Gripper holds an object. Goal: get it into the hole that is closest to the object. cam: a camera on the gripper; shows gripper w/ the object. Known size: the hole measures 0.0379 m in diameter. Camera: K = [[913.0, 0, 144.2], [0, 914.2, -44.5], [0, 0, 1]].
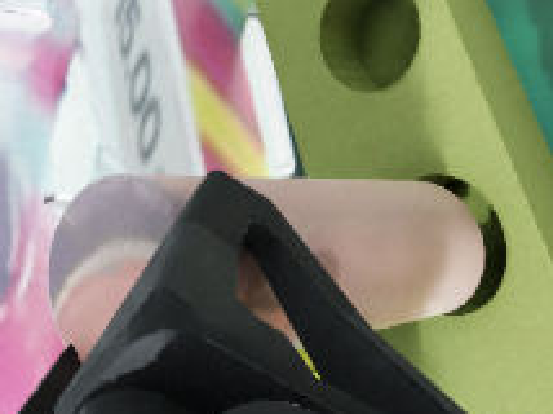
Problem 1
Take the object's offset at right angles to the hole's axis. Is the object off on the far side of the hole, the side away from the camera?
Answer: Yes
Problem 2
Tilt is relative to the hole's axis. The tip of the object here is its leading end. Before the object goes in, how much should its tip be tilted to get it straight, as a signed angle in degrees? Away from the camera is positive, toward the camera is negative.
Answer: -9°
